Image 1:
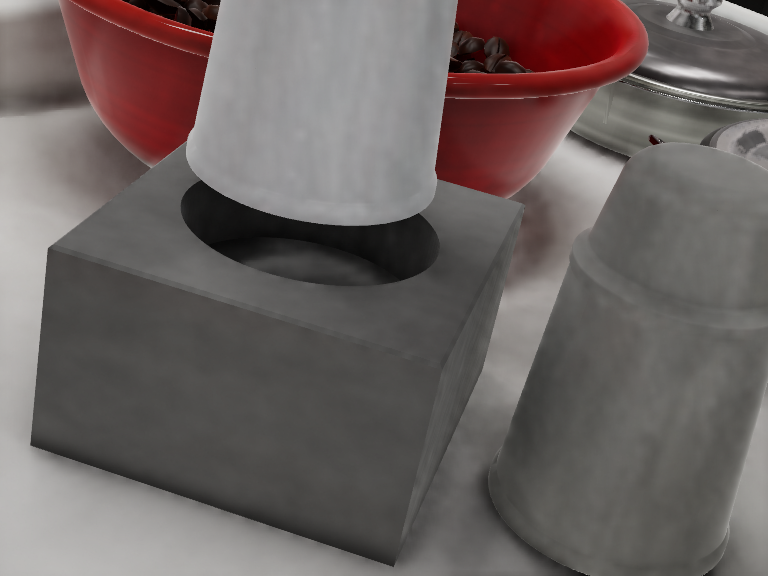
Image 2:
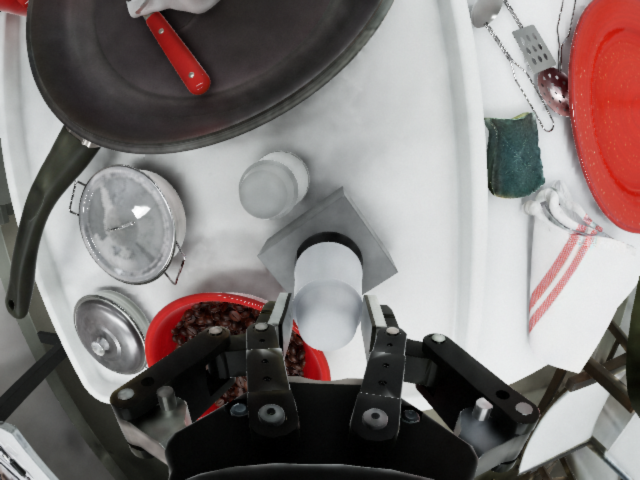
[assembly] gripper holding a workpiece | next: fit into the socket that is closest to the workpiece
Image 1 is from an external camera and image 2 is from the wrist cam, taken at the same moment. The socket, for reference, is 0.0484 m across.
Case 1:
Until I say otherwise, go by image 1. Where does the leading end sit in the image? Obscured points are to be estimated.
(311, 170)

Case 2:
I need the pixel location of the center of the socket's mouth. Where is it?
(311, 222)

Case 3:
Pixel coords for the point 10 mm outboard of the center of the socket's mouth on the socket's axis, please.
(320, 173)

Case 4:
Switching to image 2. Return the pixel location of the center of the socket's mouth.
(328, 264)

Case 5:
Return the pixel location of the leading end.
(328, 273)

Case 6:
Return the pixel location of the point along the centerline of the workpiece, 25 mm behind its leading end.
(328, 290)

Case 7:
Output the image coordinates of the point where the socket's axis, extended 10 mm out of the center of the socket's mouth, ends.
(328, 270)

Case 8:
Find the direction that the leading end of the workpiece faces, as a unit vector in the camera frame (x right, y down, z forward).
[0.03, -0.31, 0.95]

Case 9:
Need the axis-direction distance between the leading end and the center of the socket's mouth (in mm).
9.2

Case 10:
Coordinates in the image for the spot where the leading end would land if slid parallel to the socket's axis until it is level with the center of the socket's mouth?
(328, 268)

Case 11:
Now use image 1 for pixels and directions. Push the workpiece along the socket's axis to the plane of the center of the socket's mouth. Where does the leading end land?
(303, 215)

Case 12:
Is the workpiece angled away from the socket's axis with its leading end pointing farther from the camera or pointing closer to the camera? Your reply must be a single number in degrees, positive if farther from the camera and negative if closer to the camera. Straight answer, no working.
0

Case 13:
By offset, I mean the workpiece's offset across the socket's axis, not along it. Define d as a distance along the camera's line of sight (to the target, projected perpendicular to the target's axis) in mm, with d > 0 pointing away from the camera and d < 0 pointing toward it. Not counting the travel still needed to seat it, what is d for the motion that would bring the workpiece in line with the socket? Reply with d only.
-2.3

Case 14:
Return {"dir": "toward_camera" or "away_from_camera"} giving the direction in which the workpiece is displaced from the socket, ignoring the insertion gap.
{"dir": "away_from_camera"}

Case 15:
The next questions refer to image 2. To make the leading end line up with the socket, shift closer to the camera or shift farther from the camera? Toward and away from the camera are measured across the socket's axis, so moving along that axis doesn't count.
closer

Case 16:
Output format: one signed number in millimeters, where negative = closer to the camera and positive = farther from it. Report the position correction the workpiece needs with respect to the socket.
-2.9

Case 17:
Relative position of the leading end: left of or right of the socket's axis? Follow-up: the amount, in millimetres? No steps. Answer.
0.0 mm

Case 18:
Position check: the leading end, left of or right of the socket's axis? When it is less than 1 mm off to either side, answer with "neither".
neither
